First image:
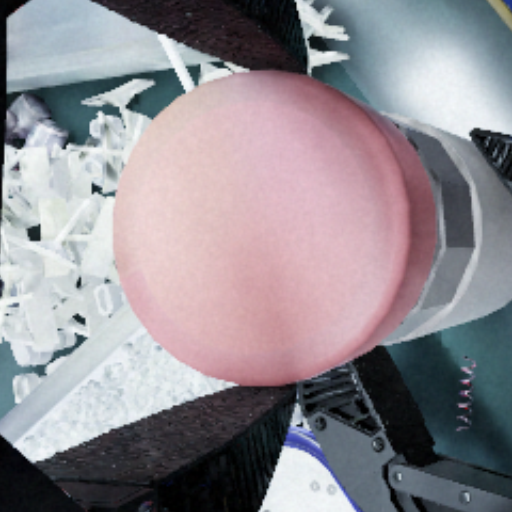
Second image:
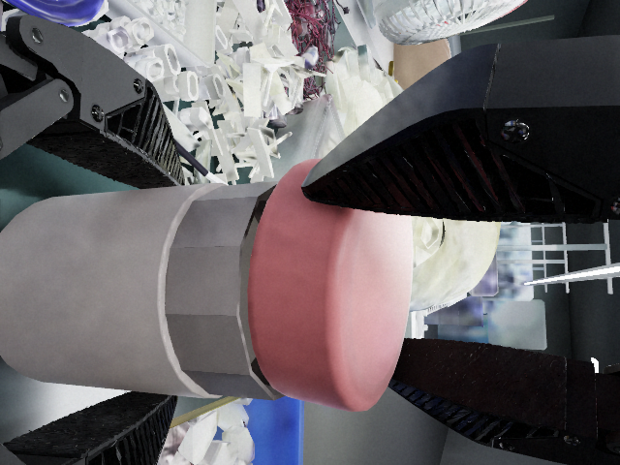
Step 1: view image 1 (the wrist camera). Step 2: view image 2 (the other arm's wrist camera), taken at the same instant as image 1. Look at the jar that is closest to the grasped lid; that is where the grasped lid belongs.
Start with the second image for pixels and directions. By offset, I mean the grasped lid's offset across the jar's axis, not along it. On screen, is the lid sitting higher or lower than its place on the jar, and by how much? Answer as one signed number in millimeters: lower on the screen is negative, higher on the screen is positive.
+4.1 mm
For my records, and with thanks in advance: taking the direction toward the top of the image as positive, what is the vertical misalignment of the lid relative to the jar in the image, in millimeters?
+4.1 mm
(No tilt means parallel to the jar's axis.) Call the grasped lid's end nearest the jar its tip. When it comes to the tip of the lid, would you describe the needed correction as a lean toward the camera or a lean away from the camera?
Toward
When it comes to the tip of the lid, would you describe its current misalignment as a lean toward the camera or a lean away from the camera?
Away
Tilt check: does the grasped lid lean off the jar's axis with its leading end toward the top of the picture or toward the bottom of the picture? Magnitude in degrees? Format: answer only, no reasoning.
5° up
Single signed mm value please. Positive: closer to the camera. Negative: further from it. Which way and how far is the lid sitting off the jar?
-3.0
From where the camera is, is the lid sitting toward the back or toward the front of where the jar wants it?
back
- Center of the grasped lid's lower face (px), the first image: (302, 227)
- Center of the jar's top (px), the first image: (330, 227)
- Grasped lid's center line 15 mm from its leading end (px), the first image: (275, 227)
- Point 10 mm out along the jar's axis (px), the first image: (311, 226)
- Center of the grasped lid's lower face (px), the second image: (310, 275)
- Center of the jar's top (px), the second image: (289, 287)
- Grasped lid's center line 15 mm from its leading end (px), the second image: (351, 280)
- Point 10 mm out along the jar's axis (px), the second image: (317, 288)
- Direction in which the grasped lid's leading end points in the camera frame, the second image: [-0.90, -0.05, 0.44]
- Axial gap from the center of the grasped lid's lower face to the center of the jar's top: 6.5 mm
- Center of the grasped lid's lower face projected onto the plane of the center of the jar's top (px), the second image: (293, 275)
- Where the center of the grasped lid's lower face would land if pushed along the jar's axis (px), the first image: (315, 228)
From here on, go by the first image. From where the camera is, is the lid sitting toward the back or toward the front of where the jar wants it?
back
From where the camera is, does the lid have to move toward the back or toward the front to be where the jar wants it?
front
